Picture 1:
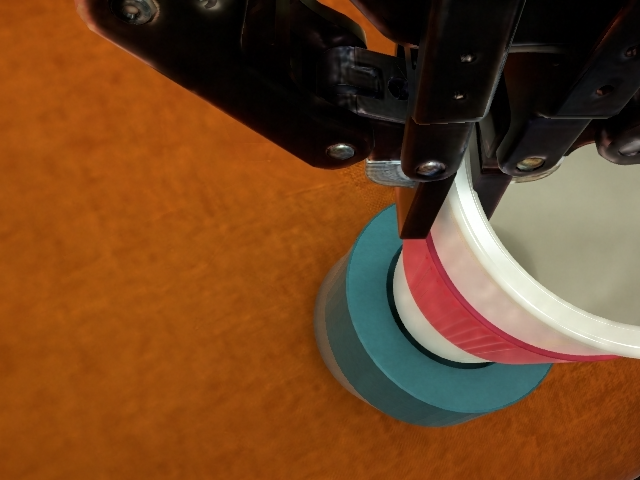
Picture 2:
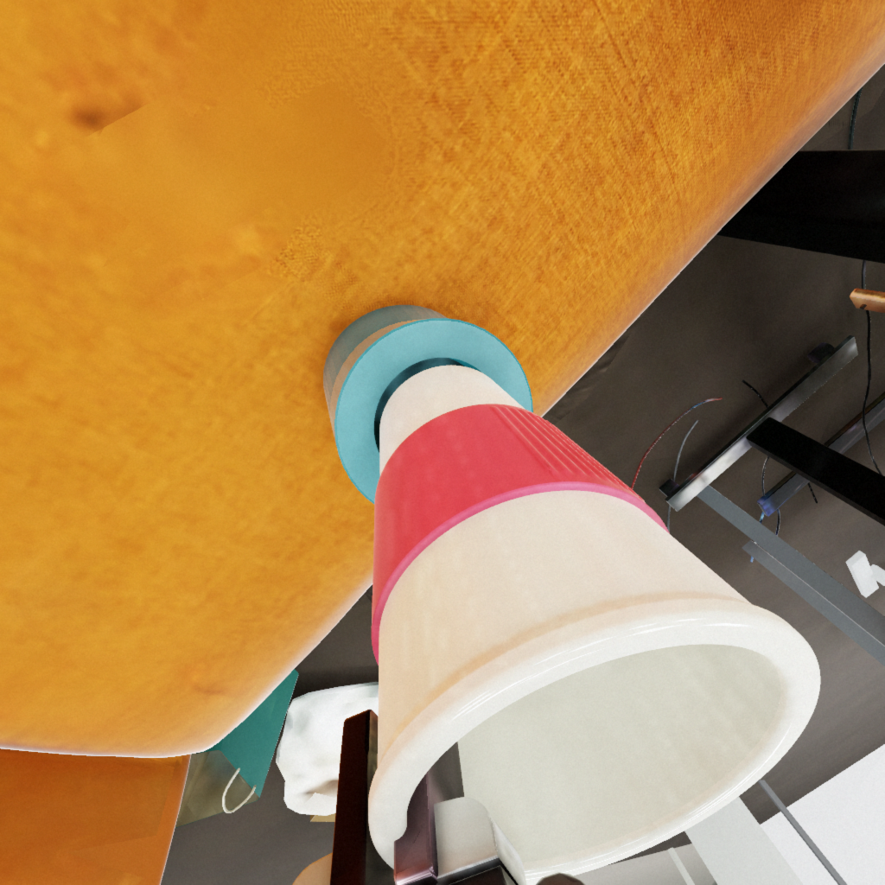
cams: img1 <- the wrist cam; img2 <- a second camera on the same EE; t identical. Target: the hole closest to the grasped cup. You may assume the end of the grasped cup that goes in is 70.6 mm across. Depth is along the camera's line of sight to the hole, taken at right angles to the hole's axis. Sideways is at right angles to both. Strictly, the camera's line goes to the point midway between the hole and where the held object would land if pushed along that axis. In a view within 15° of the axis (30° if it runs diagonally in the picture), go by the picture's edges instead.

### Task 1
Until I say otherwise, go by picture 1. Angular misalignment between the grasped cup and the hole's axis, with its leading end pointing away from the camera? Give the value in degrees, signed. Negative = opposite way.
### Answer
14
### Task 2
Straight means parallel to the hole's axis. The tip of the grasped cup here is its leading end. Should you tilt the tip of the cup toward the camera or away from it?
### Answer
toward
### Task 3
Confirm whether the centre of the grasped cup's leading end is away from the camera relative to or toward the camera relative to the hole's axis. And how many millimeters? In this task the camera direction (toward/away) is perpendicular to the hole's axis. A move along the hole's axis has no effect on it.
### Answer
Away, 0.2 mm
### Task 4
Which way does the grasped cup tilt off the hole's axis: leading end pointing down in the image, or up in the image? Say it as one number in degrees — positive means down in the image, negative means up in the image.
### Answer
0
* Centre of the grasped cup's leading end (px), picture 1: (465, 289)
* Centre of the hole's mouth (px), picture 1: (457, 294)
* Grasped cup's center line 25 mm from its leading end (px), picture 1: (479, 278)
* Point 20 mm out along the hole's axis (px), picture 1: (475, 280)
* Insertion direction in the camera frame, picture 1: [-0.22, 0.41, 0.89]
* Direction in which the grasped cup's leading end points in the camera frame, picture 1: [-0.03, 0.27, 0.96]
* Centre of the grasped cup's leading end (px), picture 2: (446, 428)
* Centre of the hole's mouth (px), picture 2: (441, 425)
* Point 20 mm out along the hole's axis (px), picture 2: (453, 434)
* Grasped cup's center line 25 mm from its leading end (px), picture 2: (456, 452)
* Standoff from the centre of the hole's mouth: 8.2 mm
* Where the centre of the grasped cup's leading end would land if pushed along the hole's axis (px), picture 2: (441, 425)
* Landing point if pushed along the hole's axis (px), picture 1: (458, 295)
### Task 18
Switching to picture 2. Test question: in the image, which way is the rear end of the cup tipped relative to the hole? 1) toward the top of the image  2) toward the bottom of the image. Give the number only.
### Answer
2
